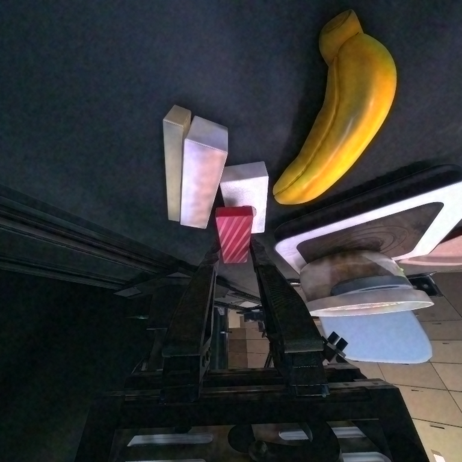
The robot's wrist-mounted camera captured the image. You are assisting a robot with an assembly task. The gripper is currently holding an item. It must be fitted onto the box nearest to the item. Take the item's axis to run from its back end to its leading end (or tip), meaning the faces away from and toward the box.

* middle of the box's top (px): [246, 213]
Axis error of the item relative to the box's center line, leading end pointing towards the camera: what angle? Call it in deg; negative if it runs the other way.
1
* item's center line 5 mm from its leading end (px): [234, 241]
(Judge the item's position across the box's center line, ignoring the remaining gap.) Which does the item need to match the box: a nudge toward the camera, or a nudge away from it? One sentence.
It needs a nudge toward the camera.
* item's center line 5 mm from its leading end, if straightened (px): [234, 241]
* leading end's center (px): [234, 236]
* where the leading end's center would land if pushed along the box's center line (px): [234, 221]
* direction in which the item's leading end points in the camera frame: [-0.03, -0.81, 0.58]
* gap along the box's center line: 17.6 mm
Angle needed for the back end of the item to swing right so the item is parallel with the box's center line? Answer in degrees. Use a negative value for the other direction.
-1
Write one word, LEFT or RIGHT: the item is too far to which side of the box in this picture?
LEFT
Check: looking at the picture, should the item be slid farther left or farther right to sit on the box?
Farther right
